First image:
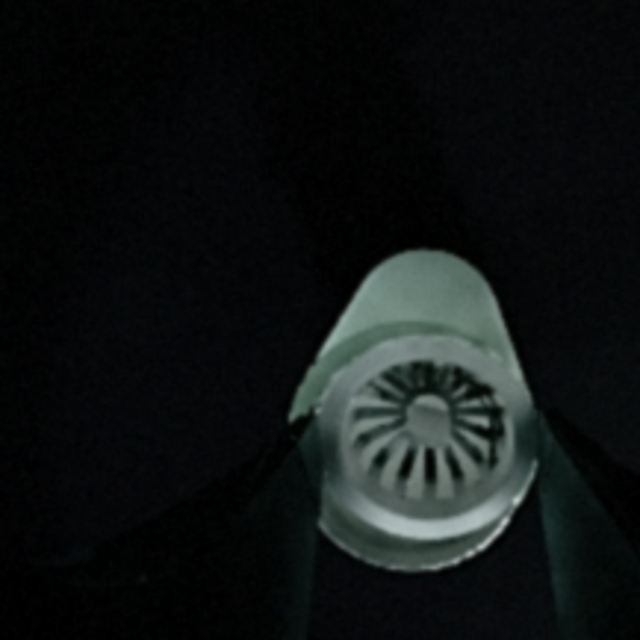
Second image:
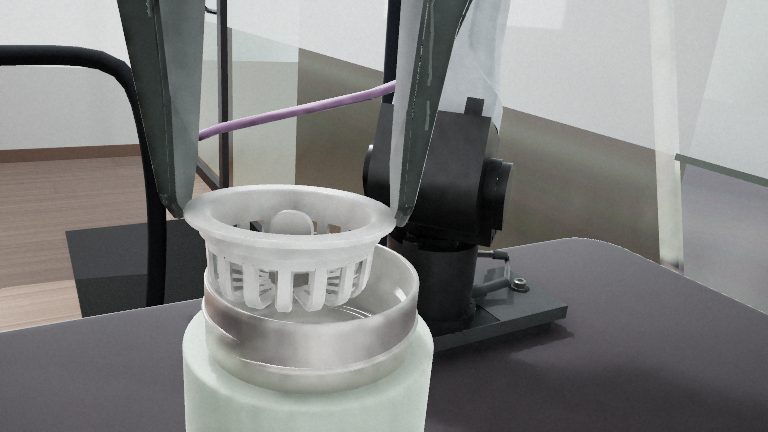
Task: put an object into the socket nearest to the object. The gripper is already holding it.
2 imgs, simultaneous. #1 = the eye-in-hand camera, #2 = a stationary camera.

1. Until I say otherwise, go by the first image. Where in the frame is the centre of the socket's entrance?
x=409, y=471

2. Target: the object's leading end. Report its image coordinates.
x=429, y=410

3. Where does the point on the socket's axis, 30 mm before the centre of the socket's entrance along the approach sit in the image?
x=403, y=533

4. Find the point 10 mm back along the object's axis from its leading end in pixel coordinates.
x=427, y=429

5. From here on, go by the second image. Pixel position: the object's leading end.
x=289, y=286

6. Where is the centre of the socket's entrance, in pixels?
x=314, y=271

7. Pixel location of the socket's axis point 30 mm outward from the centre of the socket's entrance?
x=319, y=147

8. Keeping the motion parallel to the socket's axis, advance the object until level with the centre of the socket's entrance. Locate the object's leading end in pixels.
x=289, y=301

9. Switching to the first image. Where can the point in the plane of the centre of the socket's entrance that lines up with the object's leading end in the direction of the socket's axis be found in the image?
x=429, y=405

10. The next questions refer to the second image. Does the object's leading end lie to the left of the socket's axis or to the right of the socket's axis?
Left

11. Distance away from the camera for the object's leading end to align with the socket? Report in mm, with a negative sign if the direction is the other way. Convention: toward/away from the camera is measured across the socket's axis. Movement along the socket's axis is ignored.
15.1

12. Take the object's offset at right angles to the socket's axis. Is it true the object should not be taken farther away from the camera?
No

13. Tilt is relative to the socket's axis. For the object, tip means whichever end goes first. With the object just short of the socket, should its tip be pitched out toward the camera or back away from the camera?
Back away from the camera

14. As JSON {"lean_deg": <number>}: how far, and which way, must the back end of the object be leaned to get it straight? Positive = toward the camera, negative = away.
{"lean_deg": 4}
